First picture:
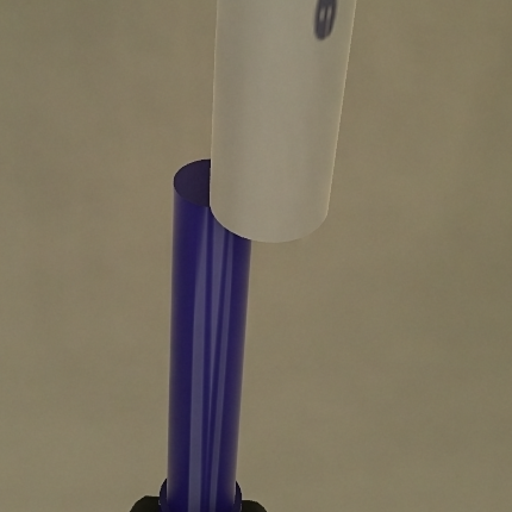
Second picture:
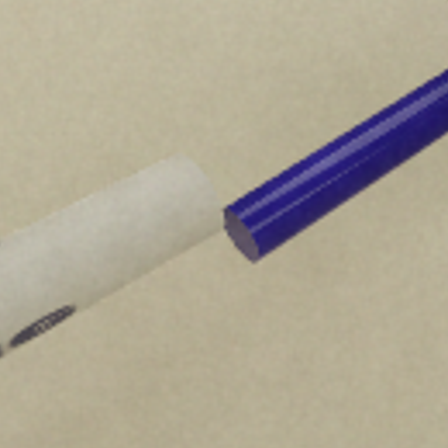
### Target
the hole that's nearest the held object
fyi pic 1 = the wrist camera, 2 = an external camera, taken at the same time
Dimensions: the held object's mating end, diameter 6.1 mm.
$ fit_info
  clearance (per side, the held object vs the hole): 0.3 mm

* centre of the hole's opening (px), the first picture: [268, 201]
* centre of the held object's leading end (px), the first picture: [214, 182]
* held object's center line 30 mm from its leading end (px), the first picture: [202, 451]
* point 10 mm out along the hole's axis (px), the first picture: [260, 302]
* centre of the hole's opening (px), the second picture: [197, 193]
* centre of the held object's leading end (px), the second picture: [239, 235]
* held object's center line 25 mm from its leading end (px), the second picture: [429, 113]
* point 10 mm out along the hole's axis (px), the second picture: [287, 145]
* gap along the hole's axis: 1.6 mm
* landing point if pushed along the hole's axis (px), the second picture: [225, 244]
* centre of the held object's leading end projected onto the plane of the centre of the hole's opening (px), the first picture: [215, 165]
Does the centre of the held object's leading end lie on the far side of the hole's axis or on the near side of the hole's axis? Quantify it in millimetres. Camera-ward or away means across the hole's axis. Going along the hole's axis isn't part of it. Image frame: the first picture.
far side, 3.6 mm
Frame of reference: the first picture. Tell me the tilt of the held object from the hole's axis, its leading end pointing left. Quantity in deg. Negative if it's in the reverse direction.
0
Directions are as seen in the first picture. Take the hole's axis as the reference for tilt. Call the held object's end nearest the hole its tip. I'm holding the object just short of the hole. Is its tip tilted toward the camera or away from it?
Away from the camera.
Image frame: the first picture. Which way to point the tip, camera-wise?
Toward the camera.
